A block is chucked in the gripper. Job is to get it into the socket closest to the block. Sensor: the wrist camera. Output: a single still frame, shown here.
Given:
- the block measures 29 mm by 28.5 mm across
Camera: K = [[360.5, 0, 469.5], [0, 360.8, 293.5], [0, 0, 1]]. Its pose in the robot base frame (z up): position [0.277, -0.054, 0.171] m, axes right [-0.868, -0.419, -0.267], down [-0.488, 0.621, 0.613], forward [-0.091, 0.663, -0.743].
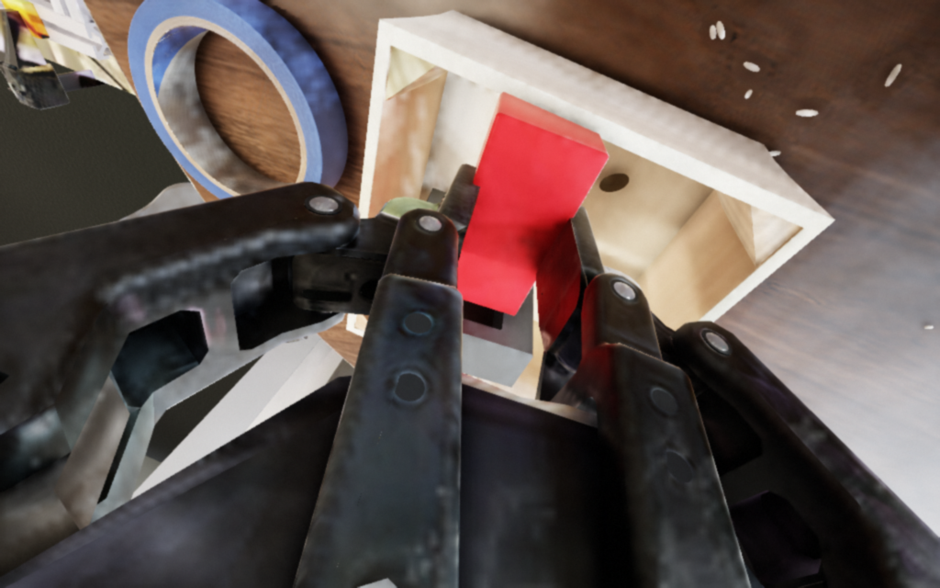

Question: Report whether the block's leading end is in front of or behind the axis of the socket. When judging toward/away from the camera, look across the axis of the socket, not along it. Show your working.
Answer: Leading end at (479, 278), socket at (466, 288)
Gap along the axis ≈ 3.8 mm
Pushed straight in, it lands at (476, 285)
Its miss has a component of 6.5 px away from the viewer
Scale that way ≈ 1.75 px/mm
Offset = 6.5 / 1.75 = 3.7 mm
Answer: behind
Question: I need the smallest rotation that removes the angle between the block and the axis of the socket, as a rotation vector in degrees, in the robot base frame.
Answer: [0, 0, 1]
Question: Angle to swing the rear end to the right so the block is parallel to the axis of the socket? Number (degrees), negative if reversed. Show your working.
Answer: Leading end at (479, 278)
50 mm back along its center line: (537, 150)
If it were straight, that would be at (534, 150)
The difference has a component of 2.7 px to the right
At about 3.59 px/mm, that's 2.7 / 3.59 = 0.8 mm
Its rear end leans asin(0.8 / 50) = 1° that way, so its leading end points to the left
Answer: -1
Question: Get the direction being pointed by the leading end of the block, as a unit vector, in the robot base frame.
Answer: [-0.13, 0.99, 0.01]
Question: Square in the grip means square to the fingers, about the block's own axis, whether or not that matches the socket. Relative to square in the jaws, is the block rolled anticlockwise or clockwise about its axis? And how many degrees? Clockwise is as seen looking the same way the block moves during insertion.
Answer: 1° anticlockwise
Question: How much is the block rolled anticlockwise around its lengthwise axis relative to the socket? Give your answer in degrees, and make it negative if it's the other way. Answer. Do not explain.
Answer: 1
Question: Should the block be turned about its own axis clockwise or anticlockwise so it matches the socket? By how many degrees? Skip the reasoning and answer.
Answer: 1° clockwise
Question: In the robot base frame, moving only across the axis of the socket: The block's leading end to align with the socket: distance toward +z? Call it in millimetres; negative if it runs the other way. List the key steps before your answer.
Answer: Move to the right ≈ -3.3 mm, along [-0.99, -0.15, -0.02]
Move away from the viewer ≈ -3.7 mm, along [0.01, 0.00, -1.00]
z: -3.3 × -0.02 + -3.7 × -1.0 = 3.8 mm
Answer: 3.8
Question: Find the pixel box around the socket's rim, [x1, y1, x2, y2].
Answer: [416, 251, 507, 330]
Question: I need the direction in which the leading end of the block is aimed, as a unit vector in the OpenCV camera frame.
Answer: [-0.30, 0.68, 0.66]
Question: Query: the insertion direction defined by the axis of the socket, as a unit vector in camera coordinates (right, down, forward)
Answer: [-0.29, 0.69, 0.67]
